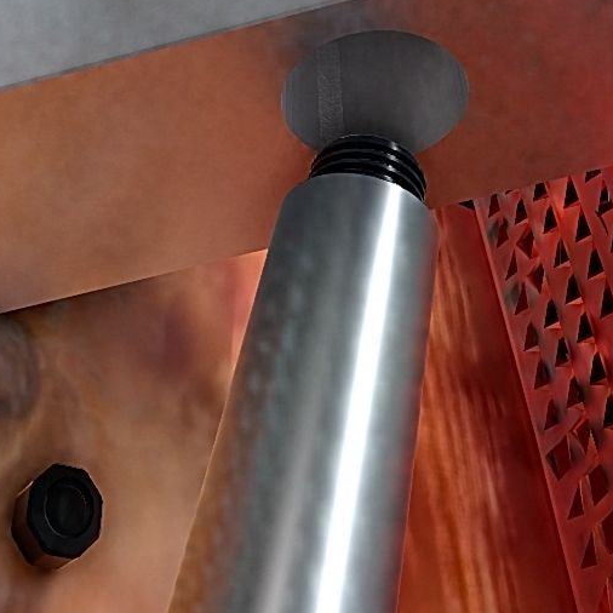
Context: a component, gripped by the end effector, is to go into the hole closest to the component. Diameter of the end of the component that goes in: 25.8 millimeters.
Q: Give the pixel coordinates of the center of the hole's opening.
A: x=375, y=99
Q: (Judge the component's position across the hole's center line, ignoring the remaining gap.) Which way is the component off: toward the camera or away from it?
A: Away from the camera, 11.5 mm.
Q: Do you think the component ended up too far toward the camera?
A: No
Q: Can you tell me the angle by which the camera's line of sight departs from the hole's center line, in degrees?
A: 47
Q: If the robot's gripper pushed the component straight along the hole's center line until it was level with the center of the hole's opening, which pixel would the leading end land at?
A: x=368, y=147
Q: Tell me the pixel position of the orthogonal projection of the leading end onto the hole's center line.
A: x=377, y=121
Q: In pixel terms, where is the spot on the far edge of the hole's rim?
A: x=381, y=161
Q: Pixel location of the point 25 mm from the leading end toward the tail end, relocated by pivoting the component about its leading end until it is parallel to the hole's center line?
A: x=382, y=307
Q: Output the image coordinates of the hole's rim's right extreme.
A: x=469, y=90
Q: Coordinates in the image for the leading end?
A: x=370, y=169
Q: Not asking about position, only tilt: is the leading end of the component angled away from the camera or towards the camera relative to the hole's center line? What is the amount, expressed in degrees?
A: 2 degrees away
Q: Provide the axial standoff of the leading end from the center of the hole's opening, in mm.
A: 4.7
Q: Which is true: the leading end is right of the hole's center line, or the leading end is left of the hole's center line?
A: left
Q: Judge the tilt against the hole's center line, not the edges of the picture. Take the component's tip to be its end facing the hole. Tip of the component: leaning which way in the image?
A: Right
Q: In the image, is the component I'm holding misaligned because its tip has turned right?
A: Yes
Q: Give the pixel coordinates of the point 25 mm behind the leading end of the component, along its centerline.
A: x=343, y=304
